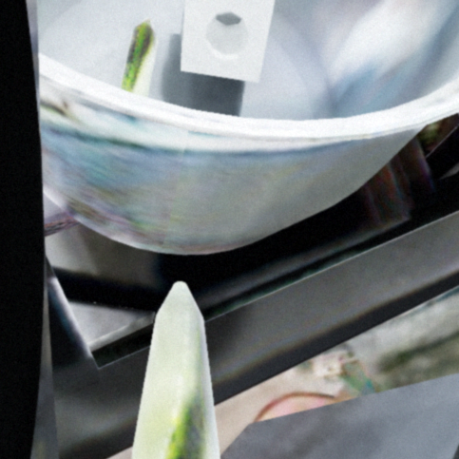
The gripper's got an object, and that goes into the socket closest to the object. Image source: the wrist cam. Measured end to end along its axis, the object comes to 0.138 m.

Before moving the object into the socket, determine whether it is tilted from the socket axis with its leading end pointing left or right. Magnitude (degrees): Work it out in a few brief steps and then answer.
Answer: Leading end at (180, 285)
50 mm back along its center line: (174, 438)
If it were straight, that would be at (161, 439)
The difference has a component of 12.9 px right
At about 4.14 px/mm, that's 12.9 / 4.14 = 3.1 mm
Its rear end leans asin(3.1 / 50) = 4° that way, so its leading end points left
Answer: Left, 4°
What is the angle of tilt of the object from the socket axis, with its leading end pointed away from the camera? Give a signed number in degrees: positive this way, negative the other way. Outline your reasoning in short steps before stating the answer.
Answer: Leading end at (180, 285)
50 mm back along its center line: (174, 438)
If it were straight, that would be at (161, 439)
The difference has a component of 2.2 px closer to the camera
At about 1.62 px/mm, that's 2.2 / 1.62 = 1.4 mm
Its rear end leans asin(1.4 / 50) = 2° that way, so its leading end points farther from the camera
Answer: +2
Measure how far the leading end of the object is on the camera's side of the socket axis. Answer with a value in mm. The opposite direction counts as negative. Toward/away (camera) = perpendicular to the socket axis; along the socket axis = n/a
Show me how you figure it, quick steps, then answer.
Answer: Leading end at (180, 285), socket at (227, 36)
Gap along the axis ≈ 129.7 mm
Pushed straight in, it lands at (206, 73)
Its miss has a component of 38.9 px farther from the camera
Scale that way ≈ 2.51 px/mm
Offset = 38.9 / 2.51 = 15.5 mm
Answer: -15.5
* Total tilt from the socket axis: 4°
